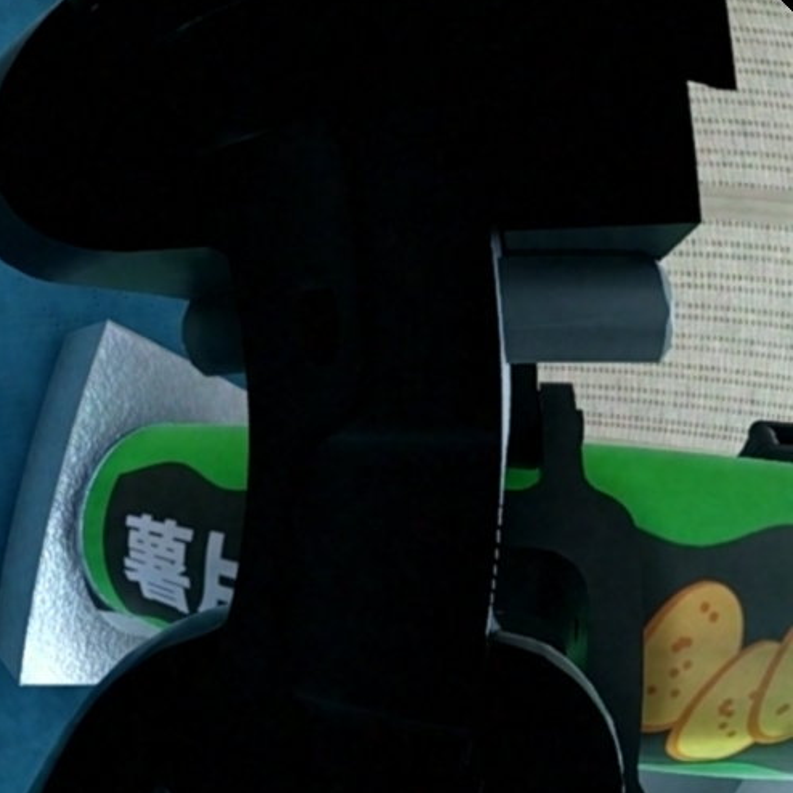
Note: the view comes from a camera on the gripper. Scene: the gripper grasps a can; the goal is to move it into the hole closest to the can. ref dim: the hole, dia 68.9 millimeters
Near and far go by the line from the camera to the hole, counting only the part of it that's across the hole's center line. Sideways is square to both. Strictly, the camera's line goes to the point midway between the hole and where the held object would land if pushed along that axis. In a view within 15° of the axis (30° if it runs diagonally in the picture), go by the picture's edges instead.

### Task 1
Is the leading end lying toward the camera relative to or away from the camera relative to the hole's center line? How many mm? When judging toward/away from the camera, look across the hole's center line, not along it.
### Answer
Toward, 10.2 mm

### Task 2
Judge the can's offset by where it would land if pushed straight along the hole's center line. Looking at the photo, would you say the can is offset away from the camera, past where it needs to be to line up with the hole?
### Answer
No

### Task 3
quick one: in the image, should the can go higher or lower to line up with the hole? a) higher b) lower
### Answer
b

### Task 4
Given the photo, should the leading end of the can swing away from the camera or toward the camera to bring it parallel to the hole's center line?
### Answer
Away

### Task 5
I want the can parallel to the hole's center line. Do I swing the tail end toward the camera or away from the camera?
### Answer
Toward
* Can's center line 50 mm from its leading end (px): (280, 548)
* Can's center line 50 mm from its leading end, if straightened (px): (268, 556)
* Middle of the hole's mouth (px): (166, 547)

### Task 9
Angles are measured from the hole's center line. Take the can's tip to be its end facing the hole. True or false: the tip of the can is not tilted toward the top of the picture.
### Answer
True

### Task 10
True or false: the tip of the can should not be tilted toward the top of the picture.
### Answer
False
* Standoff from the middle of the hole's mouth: 4.6 mm
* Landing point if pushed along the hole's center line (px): (152, 519)
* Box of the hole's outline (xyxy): [81, 451, 235, 636]

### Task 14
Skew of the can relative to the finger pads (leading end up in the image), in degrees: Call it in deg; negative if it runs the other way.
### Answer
1
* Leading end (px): (159, 521)
